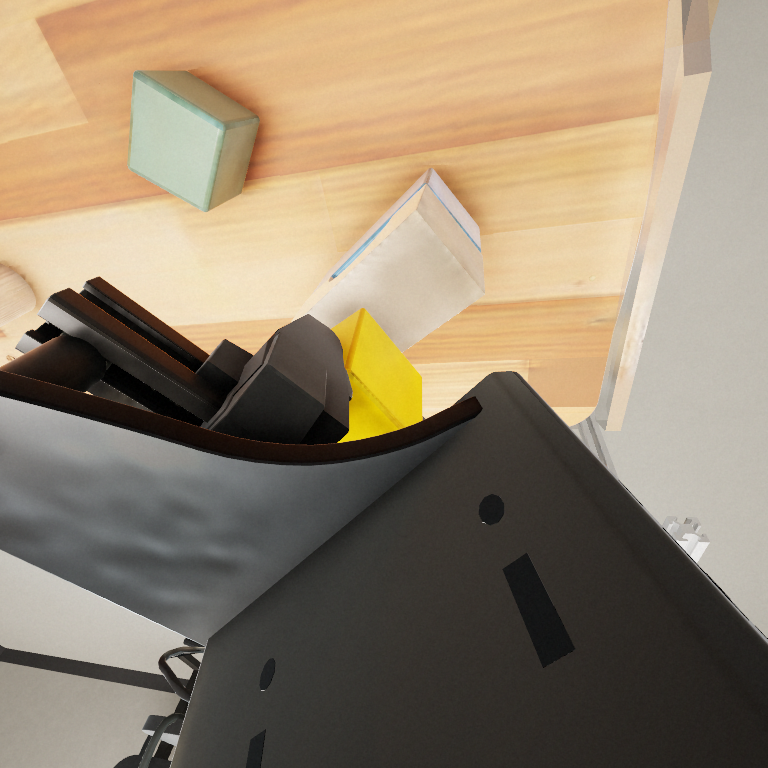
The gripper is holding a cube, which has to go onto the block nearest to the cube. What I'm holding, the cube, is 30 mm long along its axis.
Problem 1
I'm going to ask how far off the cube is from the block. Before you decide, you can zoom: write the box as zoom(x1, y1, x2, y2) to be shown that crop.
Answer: zoom(190, 130, 580, 520)
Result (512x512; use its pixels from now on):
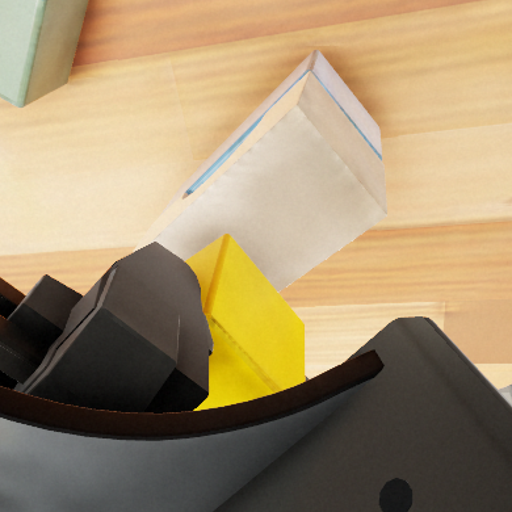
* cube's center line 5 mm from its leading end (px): x=215, y=323
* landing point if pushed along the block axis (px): x=230, y=281
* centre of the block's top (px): x=239, y=248

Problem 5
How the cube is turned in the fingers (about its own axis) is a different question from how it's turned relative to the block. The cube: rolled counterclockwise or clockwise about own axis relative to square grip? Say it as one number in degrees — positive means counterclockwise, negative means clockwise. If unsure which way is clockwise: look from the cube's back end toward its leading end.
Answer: -8
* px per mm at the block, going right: 4.4
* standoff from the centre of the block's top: 12.1 mm

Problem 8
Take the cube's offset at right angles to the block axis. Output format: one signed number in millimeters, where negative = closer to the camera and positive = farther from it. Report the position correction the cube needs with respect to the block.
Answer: -9.5

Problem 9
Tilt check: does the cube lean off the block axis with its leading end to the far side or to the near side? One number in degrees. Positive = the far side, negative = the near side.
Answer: 3

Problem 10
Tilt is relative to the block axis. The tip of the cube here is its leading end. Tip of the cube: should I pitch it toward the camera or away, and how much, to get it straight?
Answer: Toward, 3°
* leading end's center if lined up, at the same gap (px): x=228, y=276

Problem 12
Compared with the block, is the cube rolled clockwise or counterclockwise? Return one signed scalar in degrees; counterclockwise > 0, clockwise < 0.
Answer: -7

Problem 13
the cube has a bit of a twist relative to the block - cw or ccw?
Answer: cw
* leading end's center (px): x=219, y=310
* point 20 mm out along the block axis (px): x=220, y=297

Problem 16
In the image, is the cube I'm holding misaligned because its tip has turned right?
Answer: No

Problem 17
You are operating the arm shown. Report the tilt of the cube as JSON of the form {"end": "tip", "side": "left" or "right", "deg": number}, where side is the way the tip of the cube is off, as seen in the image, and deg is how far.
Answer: {"end": "tip", "side": "left", "deg": 4}
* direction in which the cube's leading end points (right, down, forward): [0.07, -0.60, 0.80]
